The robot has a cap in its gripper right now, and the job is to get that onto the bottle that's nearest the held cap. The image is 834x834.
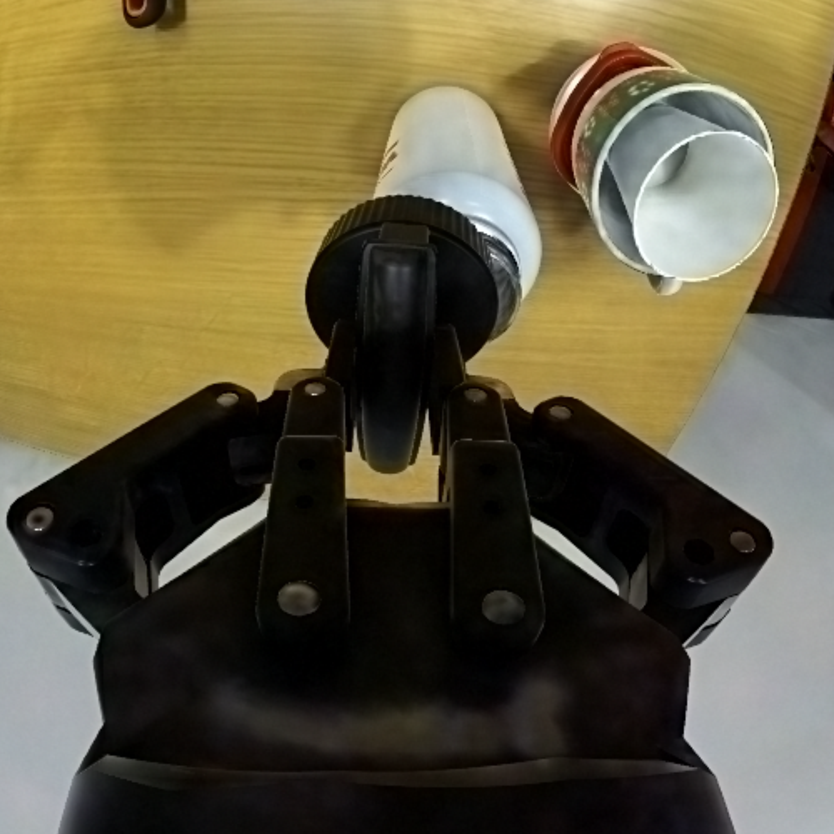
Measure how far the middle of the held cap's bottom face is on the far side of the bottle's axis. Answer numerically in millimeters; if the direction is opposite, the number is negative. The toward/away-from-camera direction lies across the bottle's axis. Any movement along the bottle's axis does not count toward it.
-27

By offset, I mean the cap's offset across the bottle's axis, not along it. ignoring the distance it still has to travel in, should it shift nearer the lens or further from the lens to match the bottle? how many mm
further from the lens, 27 mm

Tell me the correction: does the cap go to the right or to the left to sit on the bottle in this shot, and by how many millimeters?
To the right, 21 millimeters

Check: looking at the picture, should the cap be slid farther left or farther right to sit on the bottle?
Farther right
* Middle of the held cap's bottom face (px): (404, 275)
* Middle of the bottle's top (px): (455, 302)
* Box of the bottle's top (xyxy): [390, 245, 520, 350]
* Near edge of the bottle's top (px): (458, 244)
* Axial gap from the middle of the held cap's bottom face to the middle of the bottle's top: 20 mm
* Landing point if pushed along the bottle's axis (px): (407, 248)
